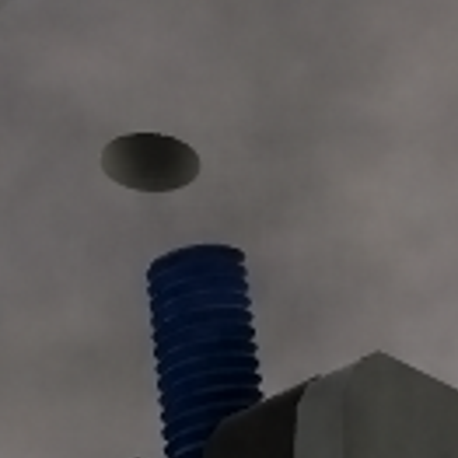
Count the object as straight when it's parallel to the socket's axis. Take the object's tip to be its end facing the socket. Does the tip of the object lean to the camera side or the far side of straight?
It leans to the camera side, by 10°.
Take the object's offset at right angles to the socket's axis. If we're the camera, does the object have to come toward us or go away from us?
away from us
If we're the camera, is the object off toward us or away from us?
toward us
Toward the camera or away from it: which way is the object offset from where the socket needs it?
Toward
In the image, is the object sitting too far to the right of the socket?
Yes
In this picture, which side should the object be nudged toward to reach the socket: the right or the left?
It should be nudged toward the left.
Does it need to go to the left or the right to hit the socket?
left
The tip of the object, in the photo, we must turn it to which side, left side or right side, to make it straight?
right
